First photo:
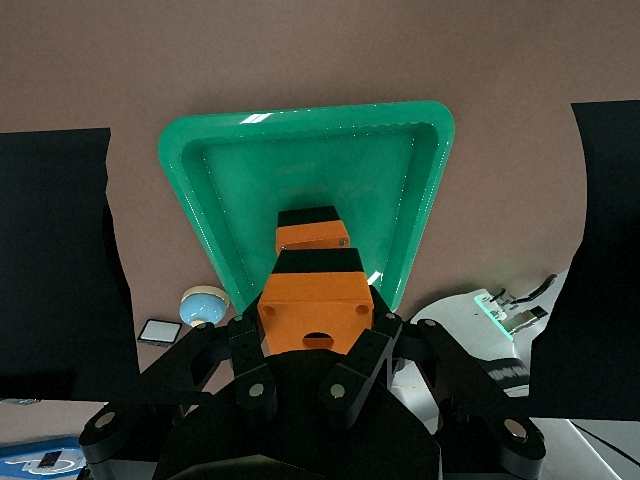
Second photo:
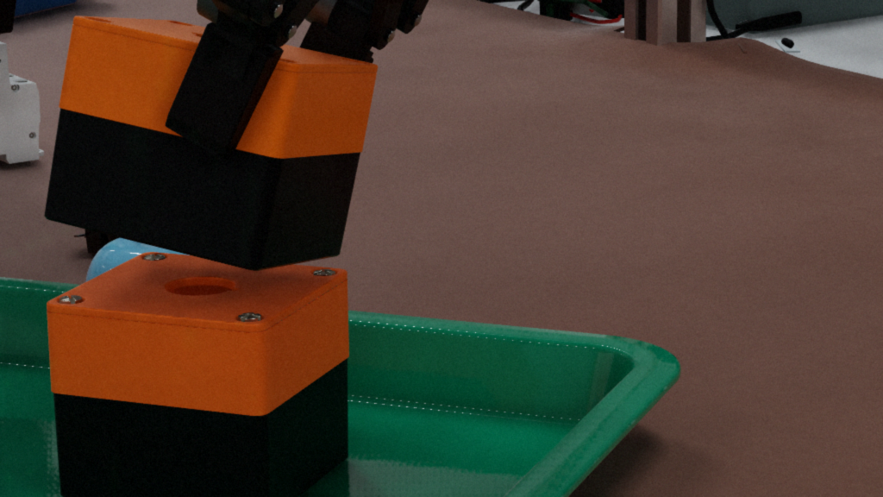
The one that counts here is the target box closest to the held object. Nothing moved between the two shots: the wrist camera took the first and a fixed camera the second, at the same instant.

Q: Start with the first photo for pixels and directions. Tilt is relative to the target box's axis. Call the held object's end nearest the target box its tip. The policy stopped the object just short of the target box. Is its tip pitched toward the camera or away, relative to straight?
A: Its tip is pitched away from the camera.

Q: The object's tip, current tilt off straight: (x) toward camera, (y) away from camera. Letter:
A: y

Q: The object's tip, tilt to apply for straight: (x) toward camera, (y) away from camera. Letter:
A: x

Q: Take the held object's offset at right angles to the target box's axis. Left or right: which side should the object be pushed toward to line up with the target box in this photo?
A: left

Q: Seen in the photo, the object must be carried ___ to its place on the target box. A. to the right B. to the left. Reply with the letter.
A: B

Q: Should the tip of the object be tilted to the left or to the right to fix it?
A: The tip should be tilted to the left.

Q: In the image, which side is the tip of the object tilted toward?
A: Right
